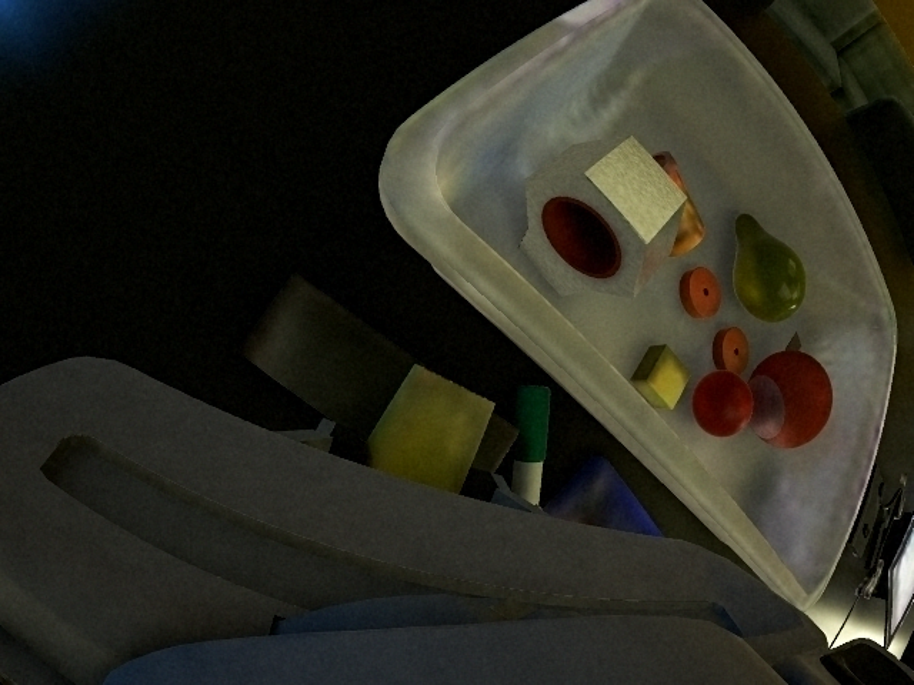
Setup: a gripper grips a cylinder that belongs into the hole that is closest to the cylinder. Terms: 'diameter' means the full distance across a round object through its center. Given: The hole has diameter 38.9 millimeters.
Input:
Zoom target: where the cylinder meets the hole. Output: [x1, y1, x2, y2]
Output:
[270, 160, 740, 630]
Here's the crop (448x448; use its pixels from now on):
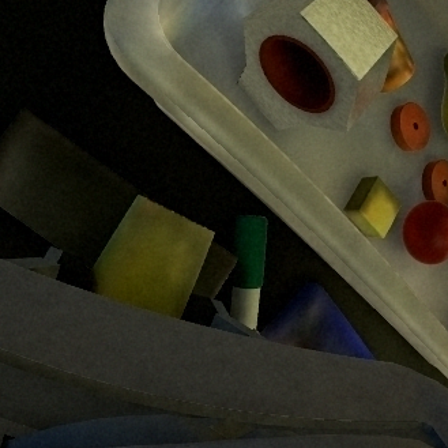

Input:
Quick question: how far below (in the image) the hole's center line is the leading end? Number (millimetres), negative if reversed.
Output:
+7.3

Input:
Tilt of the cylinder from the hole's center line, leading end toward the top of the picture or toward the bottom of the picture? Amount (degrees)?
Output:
20° up

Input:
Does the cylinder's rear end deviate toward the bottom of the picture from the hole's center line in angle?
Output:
yes

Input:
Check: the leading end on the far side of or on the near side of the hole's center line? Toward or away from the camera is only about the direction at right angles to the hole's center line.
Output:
near side

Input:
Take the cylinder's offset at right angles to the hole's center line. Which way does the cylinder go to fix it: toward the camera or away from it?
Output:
Away from the camera, 7.1 mm.

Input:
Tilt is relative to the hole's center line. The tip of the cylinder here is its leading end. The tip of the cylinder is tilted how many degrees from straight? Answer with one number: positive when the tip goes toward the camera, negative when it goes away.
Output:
+10°

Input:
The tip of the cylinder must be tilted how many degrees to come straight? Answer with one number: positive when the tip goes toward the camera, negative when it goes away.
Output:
-10°

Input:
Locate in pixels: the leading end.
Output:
(176, 213)

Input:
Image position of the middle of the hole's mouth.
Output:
(295, 75)

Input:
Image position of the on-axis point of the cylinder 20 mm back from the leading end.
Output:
(152, 260)

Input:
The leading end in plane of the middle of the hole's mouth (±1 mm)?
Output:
no

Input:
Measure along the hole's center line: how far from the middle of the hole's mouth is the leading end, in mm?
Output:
86.5 mm

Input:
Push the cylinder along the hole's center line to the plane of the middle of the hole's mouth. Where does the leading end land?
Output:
(313, 80)
